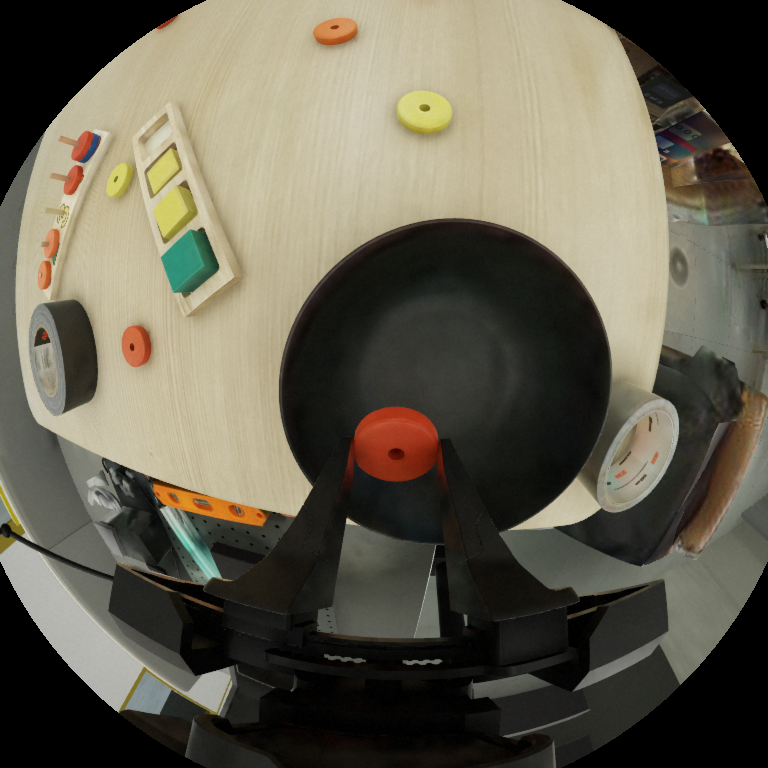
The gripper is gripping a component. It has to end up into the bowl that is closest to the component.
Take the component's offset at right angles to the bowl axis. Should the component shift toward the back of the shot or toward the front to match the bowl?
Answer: Toward the front

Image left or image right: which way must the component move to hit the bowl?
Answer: Image right

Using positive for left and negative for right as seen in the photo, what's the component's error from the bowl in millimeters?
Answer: +31.6 mm

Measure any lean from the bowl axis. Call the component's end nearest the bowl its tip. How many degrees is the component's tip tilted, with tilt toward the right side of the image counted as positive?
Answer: 4°

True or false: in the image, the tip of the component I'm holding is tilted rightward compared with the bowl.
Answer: True

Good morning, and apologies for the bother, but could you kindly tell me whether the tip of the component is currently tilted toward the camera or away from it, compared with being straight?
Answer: Toward
